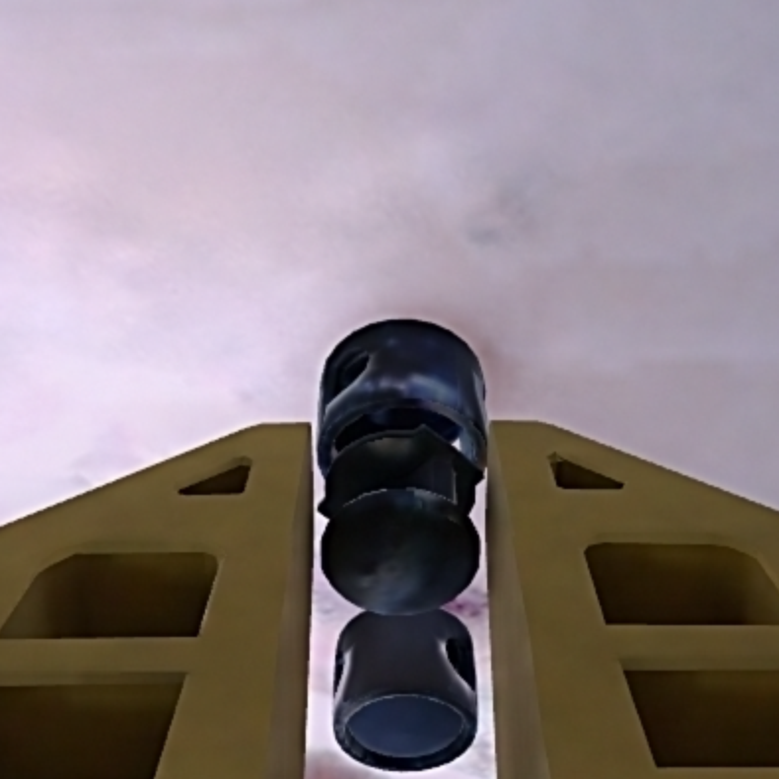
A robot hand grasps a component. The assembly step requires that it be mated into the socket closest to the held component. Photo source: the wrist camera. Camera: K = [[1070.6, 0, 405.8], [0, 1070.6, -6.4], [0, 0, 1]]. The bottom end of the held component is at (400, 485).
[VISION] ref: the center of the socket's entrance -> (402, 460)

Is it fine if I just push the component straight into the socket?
No. Swing the component's tail end 3° further from the camera, pivoting on its leading end. Move the component 3 mm further from the camera. Then guide it straight in.
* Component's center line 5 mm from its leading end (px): (400, 534)
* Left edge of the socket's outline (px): (330, 461)
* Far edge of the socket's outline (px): (403, 509)
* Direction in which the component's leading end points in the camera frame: [-0.01, -0.39, 0.92]
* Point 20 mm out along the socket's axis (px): (404, 680)
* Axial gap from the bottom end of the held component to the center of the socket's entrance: 5 mm
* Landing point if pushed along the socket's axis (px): (399, 437)
